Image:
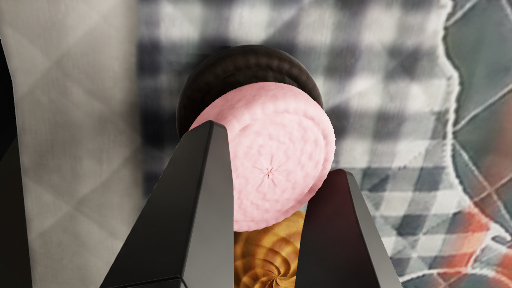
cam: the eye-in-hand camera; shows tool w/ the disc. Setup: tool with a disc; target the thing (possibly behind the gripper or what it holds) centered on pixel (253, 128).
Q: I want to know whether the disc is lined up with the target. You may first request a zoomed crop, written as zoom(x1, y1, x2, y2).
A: zoom(100, 0, 360, 260)
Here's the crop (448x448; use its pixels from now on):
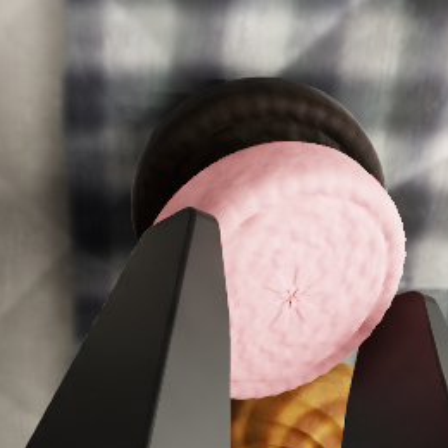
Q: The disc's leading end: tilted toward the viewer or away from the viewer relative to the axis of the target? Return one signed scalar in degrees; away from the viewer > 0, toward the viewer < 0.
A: -10
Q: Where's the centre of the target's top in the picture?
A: (264, 220)
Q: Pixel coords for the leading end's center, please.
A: (260, 258)
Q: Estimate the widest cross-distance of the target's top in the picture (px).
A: 254 px
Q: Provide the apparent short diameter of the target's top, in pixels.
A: 224 px
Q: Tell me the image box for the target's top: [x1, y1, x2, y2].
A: [137, 97, 387, 325]
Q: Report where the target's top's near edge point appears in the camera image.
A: (230, 102)
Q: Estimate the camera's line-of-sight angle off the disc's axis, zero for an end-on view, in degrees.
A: 43°
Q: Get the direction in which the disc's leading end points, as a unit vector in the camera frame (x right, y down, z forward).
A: [-0.42, -0.53, 0.73]
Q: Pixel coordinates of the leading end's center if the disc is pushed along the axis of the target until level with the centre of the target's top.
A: (251, 224)
